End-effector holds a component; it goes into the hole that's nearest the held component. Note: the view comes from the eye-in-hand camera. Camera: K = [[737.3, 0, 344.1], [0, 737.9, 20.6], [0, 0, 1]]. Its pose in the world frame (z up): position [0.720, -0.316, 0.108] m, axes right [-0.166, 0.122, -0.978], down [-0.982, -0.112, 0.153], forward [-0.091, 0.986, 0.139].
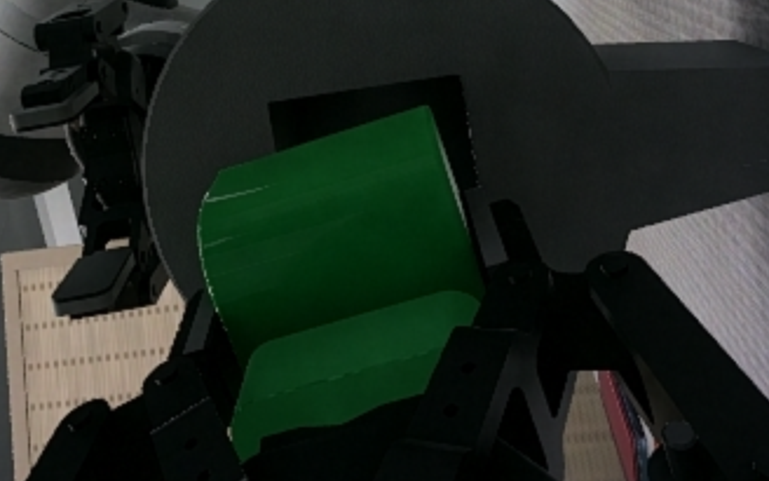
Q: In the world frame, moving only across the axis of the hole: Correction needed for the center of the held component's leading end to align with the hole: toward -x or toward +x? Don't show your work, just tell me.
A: +x

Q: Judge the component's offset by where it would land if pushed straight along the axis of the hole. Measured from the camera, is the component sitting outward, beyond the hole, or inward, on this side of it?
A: Outward

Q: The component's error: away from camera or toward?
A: Away from the camera.

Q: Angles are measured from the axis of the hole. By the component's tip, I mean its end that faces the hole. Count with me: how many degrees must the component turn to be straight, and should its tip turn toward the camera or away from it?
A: 2 degrees, away from the camera.

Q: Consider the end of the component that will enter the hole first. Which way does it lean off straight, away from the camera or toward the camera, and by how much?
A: Toward the camera, 2°

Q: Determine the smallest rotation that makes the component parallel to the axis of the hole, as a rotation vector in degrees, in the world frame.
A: [-3, 0, 4]

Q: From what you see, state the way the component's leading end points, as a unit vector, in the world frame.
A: [0.07, 1.00, 0.06]

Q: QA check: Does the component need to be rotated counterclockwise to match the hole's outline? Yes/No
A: No

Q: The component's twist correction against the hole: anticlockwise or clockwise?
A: The twist correction is clockwise.

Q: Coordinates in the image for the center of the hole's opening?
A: (378, 183)

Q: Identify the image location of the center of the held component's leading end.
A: (357, 238)

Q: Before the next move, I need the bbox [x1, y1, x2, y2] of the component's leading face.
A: [216, 103, 497, 363]

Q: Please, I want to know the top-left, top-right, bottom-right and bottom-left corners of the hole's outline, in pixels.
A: (266, 102), (460, 73), (491, 265), (300, 286)

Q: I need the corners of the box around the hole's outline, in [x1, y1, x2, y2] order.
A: [266, 73, 491, 286]

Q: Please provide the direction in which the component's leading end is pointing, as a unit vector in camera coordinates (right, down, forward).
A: [0.05, -0.17, 0.98]

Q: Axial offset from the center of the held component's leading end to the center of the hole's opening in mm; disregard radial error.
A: 33.7 mm

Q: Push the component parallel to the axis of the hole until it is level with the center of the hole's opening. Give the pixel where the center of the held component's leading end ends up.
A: (368, 197)

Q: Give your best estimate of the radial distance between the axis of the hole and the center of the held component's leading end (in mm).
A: 6.1
